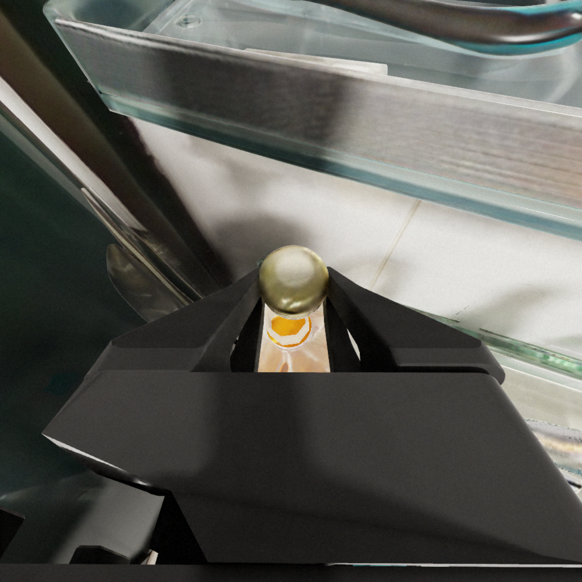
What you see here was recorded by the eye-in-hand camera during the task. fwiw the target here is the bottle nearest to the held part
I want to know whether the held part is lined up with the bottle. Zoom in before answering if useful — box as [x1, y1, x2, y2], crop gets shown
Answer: [240, 230, 360, 350]
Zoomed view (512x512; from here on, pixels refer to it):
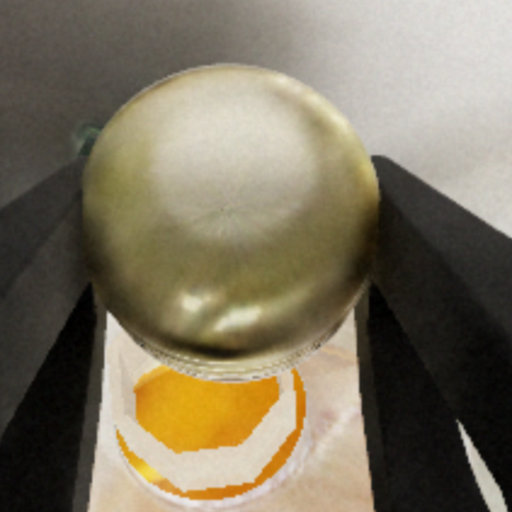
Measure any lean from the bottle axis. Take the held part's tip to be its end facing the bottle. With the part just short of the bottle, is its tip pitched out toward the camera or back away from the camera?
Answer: Back away from the camera
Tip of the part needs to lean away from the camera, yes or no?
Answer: No
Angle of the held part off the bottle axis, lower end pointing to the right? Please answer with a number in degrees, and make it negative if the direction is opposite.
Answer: -1.0
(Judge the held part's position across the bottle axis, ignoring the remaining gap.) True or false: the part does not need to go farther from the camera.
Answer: True
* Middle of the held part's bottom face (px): [231, 247]
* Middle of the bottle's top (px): [200, 369]
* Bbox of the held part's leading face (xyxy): [97, 118, 365, 381]
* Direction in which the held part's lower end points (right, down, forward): [0.00, 0.16, 0.99]
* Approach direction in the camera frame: [0.06, 0.40, 0.92]
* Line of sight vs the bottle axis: 18.4°
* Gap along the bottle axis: 19.4 mm
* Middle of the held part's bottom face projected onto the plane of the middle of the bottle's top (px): [239, 312]
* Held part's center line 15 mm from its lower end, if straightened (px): [223, 182]
